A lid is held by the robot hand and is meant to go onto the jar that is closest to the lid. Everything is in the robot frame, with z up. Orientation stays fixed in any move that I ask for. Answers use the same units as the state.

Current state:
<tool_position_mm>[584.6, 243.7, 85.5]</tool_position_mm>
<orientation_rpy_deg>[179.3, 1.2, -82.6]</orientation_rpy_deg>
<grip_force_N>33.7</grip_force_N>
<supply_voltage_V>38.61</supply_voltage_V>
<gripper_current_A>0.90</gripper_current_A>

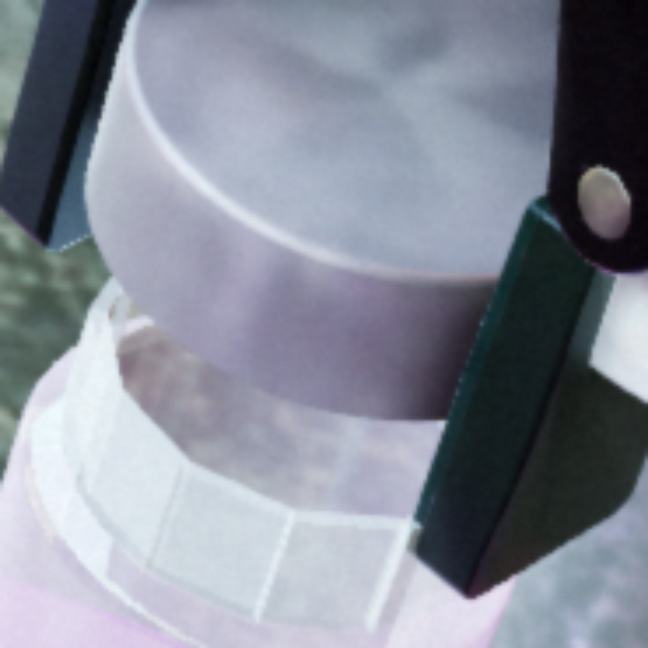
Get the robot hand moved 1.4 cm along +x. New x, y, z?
[598.6, 243.7, 85.5]
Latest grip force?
33.7 N
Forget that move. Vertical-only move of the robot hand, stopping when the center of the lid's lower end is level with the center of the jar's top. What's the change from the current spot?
[0.0, 0.0, -8.5]
